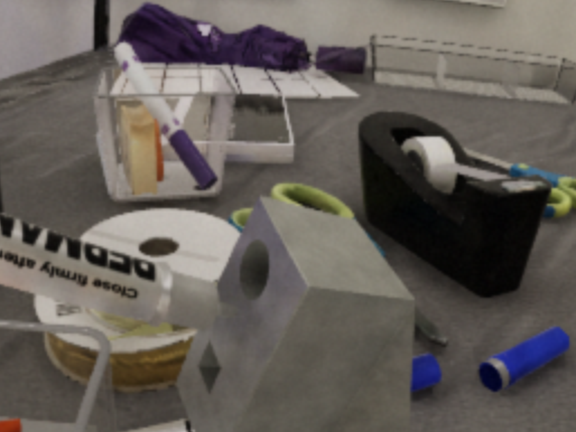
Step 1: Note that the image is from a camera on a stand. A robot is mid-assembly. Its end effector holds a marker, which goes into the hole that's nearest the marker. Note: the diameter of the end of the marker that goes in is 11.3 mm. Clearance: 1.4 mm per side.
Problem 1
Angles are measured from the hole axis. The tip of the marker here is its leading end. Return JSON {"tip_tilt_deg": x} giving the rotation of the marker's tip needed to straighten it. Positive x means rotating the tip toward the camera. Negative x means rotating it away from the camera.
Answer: {"tip_tilt_deg": 3}
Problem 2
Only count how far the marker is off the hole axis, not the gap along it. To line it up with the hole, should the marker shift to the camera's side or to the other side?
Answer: the camera's side
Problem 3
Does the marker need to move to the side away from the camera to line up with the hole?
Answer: No
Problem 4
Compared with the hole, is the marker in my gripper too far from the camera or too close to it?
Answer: It's too far from the camera.
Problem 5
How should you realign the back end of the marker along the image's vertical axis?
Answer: Tilt it down
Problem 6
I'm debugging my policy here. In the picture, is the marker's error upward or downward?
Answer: Downward
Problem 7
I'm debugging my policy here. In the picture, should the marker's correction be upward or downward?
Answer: Upward
